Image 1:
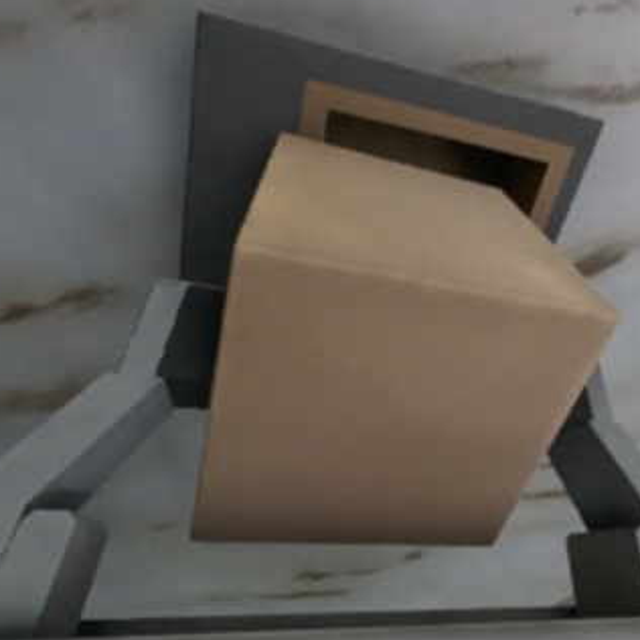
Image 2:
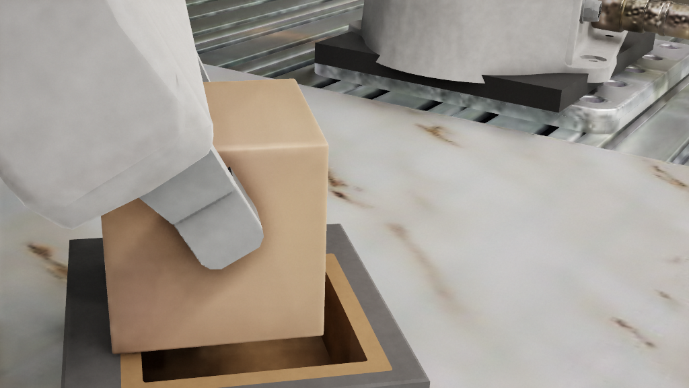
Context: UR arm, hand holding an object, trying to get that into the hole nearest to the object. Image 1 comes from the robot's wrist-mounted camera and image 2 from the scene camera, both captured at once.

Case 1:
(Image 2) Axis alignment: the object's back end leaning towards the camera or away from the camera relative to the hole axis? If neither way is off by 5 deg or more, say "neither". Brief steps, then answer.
Leading end at [213, 293]
10 mm back along its center line: [212, 264]
If it were straight, that would be at [213, 264]
The difference has a component of 0.3 px towards the camera
At about 1.47 px/mm, that's 0.3 / 1.47 = 0.2 mm
Its back end leans asin(0.2 / 10) = 1° that way, so its leading end points away from the camera
Answer: neither

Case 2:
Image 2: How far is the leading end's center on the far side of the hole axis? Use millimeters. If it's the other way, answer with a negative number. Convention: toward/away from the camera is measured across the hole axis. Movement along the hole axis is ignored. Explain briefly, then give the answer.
Image 2: leading end at [213, 293], hole at [243, 314]
Image 1: leading end at [370, 260], hole at [416, 241]
Let g be the gap along the axis, d the offset away from image 2's camera, and s the offset to the right in image 2
s ≈ -9.1 mm
In image 2 it looks 6.8 mm out along the axis: 0.87 g + 0.5 d + 0.01 s = 6.8
In image 1 it looks 1.0 mm out along the axis: 0.44 g - 0.55 d - 0.71 s = 1.0
Solving: g = 1.5 mm, d = 11.1 mm
Answer: 11.1

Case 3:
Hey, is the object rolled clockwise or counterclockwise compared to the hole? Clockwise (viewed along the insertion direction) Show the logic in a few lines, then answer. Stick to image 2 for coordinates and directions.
Across its leading end, its midline runs from [114, 300] to [308, 285]
Matched to the hole, that would run from [114, 302] to [307, 284]
So it's rolled about 2° clockwise
Answer: clockwise

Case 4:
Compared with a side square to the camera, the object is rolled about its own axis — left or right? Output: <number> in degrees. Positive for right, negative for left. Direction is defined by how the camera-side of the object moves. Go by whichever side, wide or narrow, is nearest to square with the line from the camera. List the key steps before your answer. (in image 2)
Across its leading end, its midline runs from [114, 300] to [308, 285]
Square to the camera, that would run from [115, 298] to [308, 288]
So it's rolled about 3° right
Answer: 3

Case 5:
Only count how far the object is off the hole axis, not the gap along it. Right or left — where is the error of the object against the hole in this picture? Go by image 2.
Left

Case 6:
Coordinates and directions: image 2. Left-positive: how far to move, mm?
-9.1 mm

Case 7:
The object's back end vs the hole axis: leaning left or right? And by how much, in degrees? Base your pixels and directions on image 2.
1 deg left

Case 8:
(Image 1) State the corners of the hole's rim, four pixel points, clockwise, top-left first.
[327, 108], [550, 162], [483, 340], [290, 315]

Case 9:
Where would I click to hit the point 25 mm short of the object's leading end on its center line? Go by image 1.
[375, 311]

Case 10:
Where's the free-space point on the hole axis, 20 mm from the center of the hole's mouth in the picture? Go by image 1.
[427, 275]

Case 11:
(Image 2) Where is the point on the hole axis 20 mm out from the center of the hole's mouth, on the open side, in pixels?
[243, 255]

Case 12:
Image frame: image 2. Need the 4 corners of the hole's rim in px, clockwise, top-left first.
[134, 274], [321, 261], [369, 361], [143, 382]

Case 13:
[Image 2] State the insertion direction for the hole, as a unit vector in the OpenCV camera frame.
[-0.04, 0.92, 0.38]

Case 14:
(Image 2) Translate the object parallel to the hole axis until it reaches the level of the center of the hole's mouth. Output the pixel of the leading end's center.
[213, 297]

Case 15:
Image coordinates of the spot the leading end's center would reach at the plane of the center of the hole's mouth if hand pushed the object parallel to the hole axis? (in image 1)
[370, 257]

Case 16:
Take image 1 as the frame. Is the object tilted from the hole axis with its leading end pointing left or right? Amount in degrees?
0 deg
